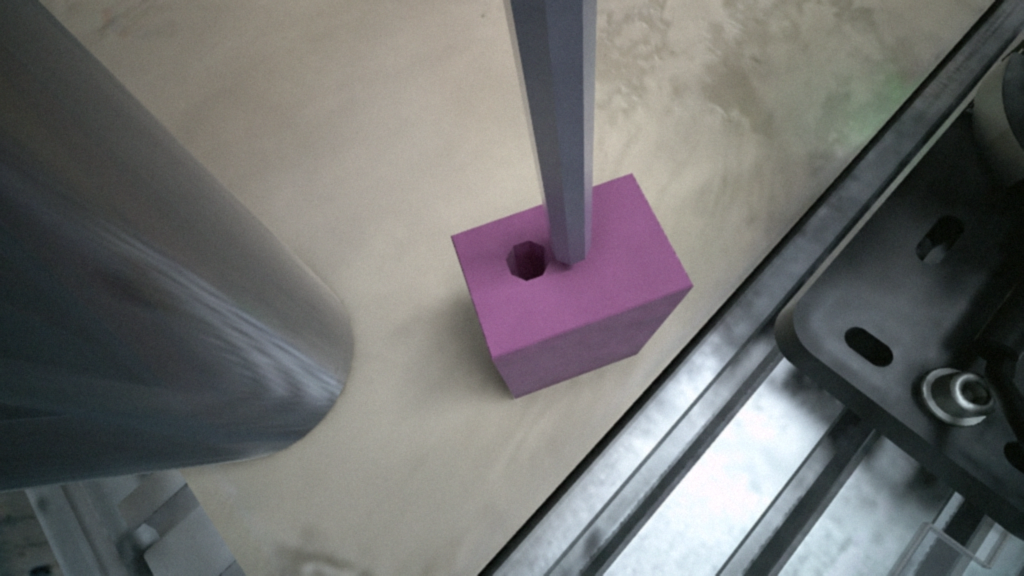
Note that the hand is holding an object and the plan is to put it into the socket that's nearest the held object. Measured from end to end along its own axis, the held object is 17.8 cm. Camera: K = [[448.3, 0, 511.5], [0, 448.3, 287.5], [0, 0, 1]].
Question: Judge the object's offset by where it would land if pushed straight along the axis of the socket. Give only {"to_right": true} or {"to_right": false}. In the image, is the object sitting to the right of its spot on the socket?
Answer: {"to_right": true}
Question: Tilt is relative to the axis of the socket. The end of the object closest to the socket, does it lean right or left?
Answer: It leans right.
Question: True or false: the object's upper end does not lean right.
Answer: true
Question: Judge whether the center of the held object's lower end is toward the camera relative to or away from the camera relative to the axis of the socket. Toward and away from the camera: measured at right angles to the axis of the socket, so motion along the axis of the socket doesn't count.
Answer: away
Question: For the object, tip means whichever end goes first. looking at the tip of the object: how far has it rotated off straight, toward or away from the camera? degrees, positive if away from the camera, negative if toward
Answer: +3.1°
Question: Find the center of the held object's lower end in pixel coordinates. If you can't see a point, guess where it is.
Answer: [570, 247]
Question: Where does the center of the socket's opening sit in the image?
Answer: [527, 260]
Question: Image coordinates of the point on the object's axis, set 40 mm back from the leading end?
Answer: [557, 89]
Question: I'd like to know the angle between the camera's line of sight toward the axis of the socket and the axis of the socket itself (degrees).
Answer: 24.4 degrees
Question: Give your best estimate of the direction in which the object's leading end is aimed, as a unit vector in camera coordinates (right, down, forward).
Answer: [0.16, 0.30, 0.94]
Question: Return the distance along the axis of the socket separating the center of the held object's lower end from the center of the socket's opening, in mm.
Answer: 3 mm
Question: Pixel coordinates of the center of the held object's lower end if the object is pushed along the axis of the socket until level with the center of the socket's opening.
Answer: [570, 254]
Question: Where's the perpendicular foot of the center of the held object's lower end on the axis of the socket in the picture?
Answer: [526, 253]
